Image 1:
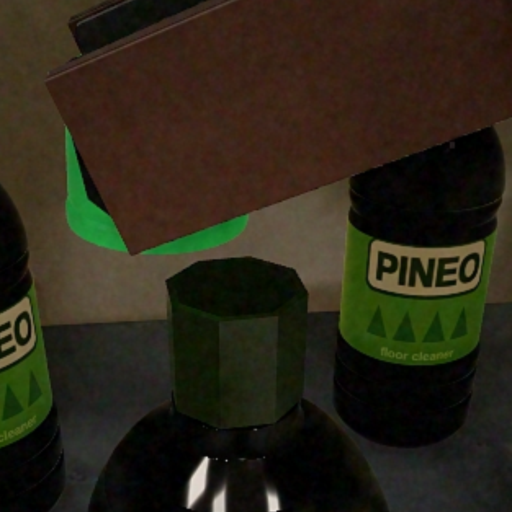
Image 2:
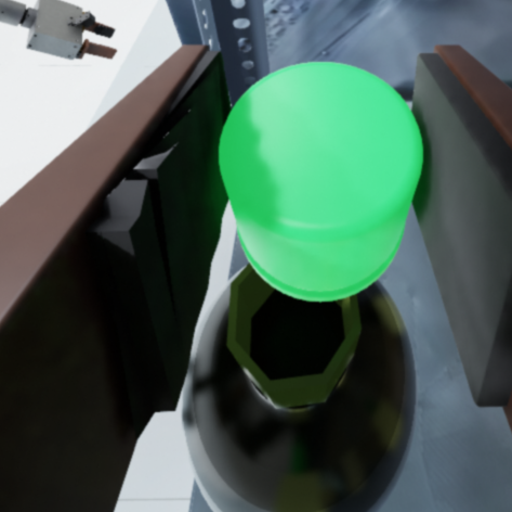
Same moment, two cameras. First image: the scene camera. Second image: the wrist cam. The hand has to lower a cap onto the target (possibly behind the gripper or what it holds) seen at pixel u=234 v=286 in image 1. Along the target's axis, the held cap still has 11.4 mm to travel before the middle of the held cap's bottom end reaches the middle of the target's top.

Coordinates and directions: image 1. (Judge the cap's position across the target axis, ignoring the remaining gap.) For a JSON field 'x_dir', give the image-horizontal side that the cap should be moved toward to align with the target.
right
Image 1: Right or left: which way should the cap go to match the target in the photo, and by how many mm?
Right, 13 mm
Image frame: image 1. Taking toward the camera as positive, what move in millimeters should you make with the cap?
4 mm
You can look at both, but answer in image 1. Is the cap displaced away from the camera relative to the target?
Yes
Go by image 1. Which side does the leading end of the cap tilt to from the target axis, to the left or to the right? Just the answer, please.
left
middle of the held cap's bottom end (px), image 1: (157, 217)
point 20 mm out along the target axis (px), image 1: (233, 173)
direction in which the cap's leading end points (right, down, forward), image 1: [-0.02, 0.84, 0.54]
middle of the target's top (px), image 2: (294, 304)
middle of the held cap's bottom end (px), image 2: (321, 207)
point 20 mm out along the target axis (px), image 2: (288, 261)
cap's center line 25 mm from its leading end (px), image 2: (321, 131)
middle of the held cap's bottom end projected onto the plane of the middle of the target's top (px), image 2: (320, 234)
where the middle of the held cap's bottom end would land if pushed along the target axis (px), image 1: (161, 277)
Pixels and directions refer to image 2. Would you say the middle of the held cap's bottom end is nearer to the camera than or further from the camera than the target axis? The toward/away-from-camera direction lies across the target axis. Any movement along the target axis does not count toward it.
further
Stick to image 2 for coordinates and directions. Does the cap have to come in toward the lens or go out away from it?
in
